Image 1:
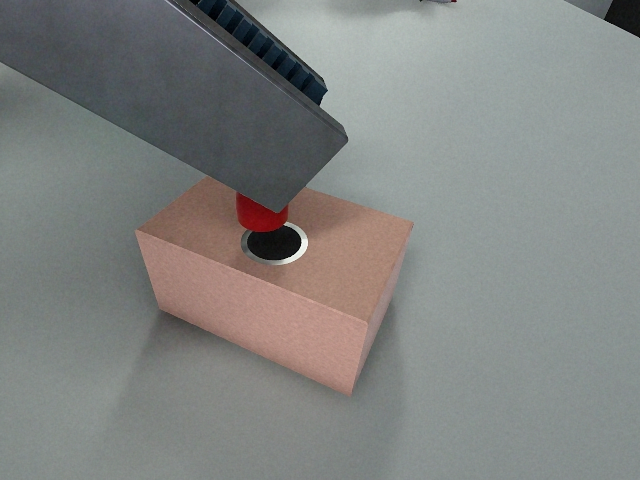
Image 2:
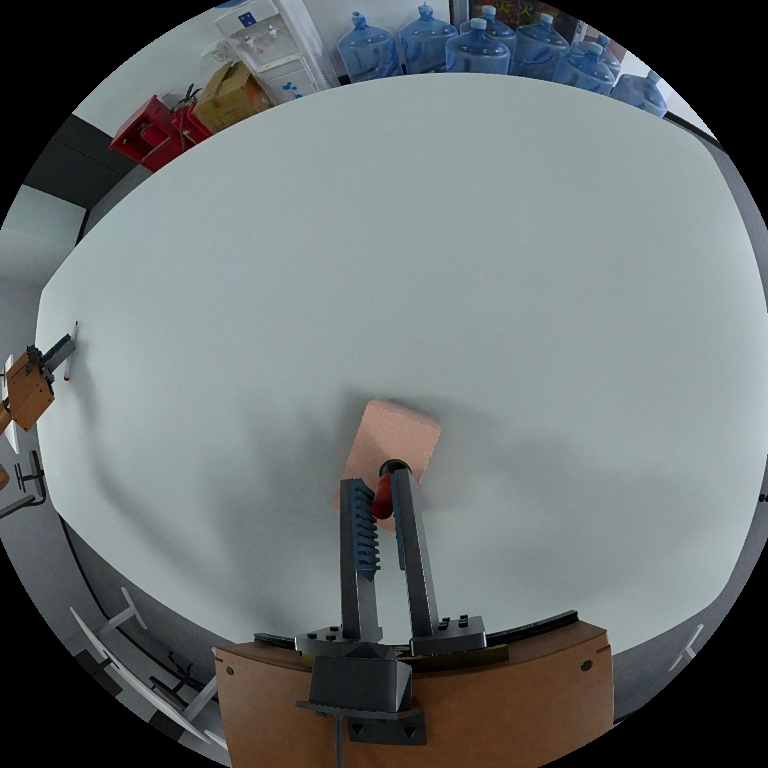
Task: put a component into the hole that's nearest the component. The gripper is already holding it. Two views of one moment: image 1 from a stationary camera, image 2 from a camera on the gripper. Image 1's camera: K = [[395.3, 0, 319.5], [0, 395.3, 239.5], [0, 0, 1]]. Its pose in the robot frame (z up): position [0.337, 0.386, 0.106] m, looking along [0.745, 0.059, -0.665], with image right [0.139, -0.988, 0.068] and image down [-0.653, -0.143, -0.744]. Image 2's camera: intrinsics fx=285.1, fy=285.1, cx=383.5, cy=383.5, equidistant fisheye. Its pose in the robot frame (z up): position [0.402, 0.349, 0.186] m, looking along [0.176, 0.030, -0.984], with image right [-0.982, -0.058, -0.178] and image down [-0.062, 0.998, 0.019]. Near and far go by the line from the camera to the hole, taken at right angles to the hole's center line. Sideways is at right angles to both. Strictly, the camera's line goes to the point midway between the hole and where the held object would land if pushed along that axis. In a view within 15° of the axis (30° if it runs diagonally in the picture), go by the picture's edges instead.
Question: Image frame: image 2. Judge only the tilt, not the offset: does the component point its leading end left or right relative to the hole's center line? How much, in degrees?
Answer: 1 degree left
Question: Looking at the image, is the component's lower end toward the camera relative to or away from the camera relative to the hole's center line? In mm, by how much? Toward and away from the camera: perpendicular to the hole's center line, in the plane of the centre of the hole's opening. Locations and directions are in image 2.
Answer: 4 mm away
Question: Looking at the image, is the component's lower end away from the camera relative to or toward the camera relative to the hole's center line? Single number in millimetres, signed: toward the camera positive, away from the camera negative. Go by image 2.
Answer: -4
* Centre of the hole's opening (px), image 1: [274, 241]
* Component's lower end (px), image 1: [263, 215]
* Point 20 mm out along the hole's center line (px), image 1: [273, 182]
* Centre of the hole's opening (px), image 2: [395, 474]
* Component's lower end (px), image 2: [391, 484]
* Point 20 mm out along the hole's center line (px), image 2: [389, 487]
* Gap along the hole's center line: 8 mm
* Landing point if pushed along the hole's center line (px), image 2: [393, 479]
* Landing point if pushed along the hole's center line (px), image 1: [263, 237]
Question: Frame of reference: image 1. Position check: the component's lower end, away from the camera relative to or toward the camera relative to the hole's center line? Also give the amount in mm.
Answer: 2 mm away
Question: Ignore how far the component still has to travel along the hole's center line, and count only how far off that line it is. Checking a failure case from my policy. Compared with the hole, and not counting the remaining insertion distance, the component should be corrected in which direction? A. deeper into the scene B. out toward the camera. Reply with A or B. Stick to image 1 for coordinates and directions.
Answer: B
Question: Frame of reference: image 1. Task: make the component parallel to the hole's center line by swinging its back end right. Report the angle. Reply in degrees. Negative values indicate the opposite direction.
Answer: 1
